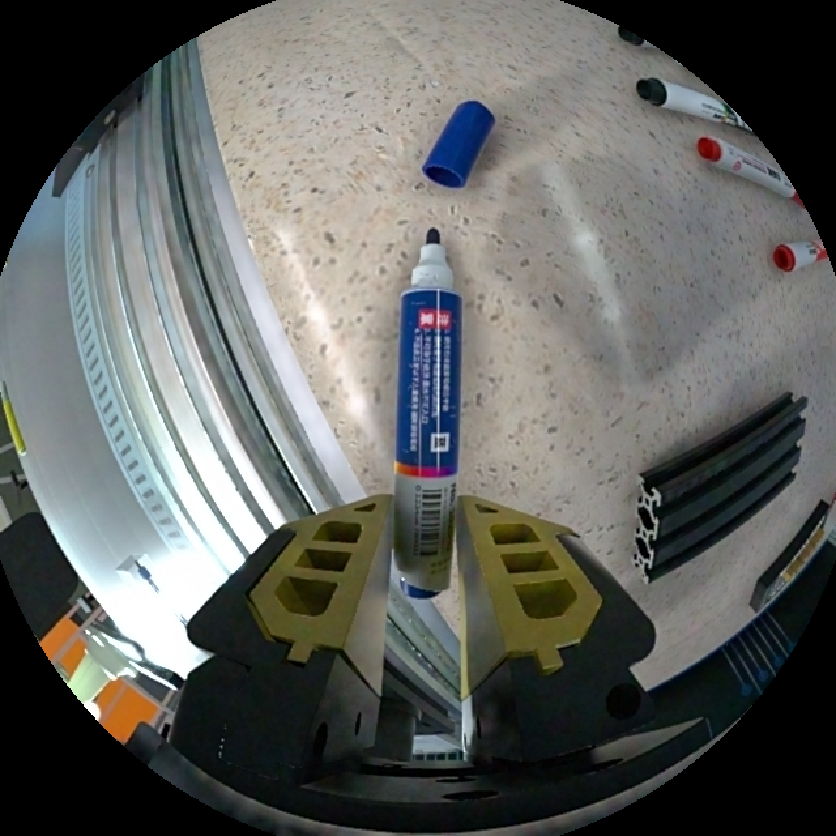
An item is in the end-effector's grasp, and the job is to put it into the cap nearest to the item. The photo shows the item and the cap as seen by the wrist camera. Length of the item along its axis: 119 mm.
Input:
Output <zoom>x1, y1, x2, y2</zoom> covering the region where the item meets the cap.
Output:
<zoom>350, 140, 580, 370</zoom>
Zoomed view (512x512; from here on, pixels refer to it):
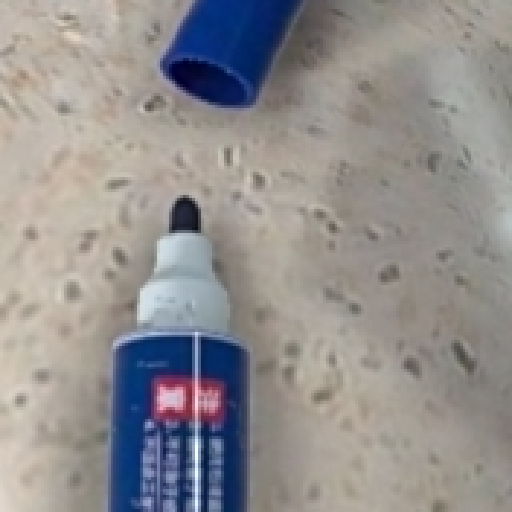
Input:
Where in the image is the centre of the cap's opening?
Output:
(207, 82)
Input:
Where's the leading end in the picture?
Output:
(185, 196)
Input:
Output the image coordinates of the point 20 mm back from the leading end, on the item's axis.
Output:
(182, 322)
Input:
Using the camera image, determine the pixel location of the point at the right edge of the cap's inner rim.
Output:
(246, 99)
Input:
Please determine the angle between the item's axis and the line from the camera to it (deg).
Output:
59.8
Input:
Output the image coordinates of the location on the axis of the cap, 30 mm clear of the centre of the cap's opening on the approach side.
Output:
(129, 248)
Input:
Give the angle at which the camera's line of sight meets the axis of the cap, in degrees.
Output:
62.8
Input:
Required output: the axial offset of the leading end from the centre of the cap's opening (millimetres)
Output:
19.6
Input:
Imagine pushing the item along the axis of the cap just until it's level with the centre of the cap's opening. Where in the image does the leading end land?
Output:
(235, 91)
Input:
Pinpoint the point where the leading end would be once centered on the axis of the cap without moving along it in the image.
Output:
(157, 187)
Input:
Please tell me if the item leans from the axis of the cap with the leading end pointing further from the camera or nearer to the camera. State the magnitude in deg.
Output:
14.9° further
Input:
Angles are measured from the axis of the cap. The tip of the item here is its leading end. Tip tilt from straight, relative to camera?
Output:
14.9° away from the camera.
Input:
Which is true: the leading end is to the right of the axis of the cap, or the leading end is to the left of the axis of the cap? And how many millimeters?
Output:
4.2 mm right
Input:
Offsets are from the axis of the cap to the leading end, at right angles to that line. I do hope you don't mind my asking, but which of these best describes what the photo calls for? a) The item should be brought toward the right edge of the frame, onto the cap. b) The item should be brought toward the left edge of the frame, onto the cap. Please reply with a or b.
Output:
b
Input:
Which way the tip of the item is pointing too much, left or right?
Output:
It points too much to the left.
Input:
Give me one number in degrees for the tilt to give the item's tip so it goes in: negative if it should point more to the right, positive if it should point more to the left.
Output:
-18.7°
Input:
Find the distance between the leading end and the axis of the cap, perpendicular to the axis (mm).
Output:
4.3
